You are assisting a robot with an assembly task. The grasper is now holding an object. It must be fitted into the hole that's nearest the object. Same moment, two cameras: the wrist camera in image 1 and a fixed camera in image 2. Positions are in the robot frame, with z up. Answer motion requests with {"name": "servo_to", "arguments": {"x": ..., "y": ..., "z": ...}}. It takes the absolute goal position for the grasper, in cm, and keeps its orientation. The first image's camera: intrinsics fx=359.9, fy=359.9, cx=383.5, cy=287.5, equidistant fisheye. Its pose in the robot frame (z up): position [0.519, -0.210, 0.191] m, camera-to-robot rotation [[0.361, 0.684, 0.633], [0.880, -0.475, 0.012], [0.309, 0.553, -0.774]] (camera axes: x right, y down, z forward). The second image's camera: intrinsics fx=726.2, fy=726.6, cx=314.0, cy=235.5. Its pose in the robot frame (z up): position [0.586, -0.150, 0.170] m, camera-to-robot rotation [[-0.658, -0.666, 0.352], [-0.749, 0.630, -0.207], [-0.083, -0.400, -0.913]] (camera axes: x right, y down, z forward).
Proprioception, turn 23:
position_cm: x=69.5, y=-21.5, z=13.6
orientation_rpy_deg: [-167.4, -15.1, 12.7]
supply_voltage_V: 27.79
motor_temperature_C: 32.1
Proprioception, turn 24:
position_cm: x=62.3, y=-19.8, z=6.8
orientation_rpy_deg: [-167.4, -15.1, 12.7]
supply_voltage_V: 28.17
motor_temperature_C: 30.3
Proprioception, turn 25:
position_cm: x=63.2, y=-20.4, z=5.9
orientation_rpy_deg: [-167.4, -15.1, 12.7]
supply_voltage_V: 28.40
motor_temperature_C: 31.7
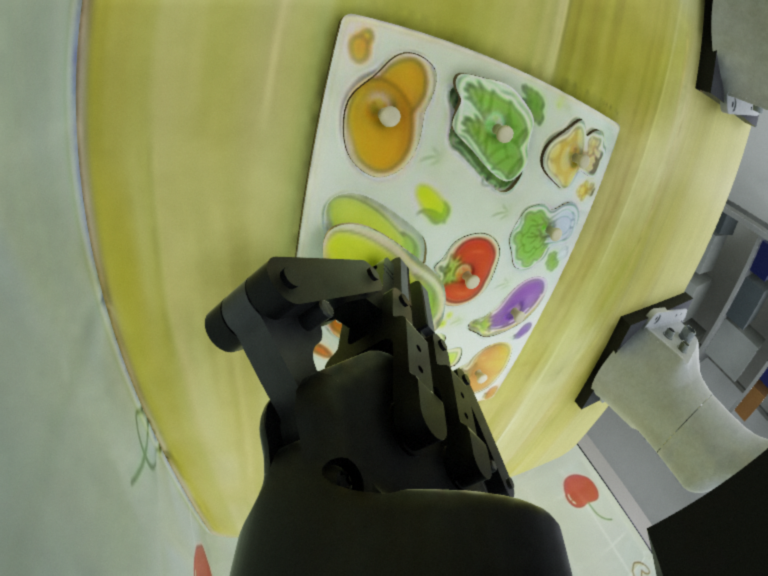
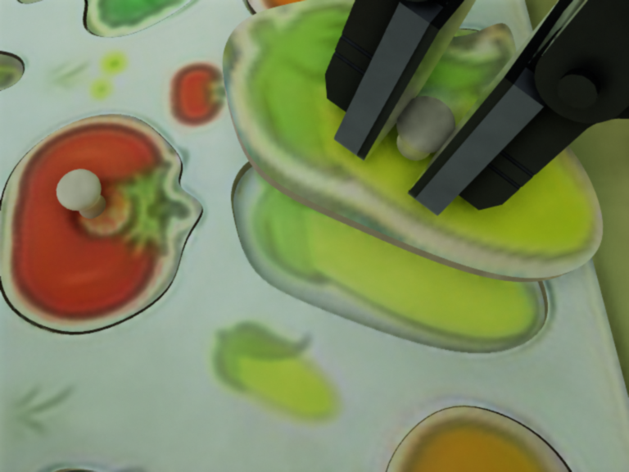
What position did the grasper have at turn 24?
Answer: x=62.3, y=-19.8, z=6.8

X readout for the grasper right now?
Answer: 63.2 cm

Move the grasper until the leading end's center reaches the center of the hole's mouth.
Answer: {"name": "servo_to", "arguments": {"x": 63.1, "y": -19.6, "z": 2.3}}

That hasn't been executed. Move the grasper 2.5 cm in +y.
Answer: {"name": "servo_to", "arguments": {"x": 63.2, "y": -17.9, "z": 5.9}}
